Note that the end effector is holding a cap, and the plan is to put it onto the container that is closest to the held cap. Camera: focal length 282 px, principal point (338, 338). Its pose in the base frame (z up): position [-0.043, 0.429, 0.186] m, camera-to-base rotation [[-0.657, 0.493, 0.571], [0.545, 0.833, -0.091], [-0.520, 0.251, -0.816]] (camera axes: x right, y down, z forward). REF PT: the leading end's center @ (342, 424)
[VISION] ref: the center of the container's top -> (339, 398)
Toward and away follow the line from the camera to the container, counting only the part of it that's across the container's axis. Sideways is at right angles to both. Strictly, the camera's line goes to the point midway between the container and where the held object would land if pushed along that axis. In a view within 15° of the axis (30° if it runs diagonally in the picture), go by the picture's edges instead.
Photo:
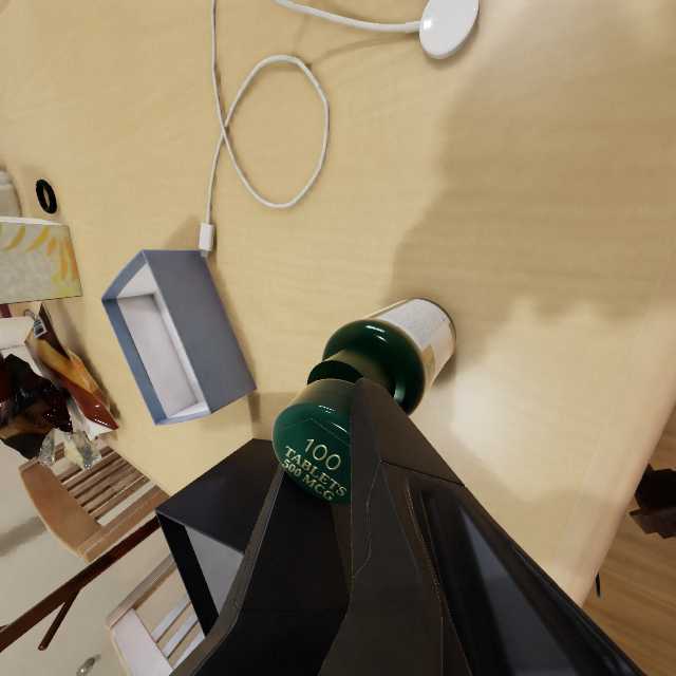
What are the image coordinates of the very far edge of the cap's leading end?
(315, 448)

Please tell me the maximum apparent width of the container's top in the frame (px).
82 px

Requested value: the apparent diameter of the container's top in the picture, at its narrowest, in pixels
61 px

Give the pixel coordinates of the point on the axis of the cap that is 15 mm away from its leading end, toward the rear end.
(325, 454)

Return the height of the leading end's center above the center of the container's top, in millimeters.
4.2 mm

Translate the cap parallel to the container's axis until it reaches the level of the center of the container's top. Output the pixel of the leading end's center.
(348, 419)

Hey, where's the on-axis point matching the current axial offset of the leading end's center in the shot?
(333, 403)

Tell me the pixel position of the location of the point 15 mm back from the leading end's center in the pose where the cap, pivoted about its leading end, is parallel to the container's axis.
(319, 447)

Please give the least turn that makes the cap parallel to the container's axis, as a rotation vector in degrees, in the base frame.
[10, 3, 0]

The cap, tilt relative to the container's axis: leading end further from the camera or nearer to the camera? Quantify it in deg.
Further, 1°

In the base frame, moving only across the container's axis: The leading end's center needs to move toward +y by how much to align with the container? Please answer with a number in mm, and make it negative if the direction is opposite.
-8.5

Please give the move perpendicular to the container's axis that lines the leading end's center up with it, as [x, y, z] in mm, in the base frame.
[-1.7, -8.5, 0.0]

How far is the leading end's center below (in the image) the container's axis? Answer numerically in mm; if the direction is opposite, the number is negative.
8.0

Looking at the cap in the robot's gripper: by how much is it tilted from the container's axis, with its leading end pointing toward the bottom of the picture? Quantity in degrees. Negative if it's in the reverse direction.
-11

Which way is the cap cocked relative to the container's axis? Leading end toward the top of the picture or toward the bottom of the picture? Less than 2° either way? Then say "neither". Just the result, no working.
Up
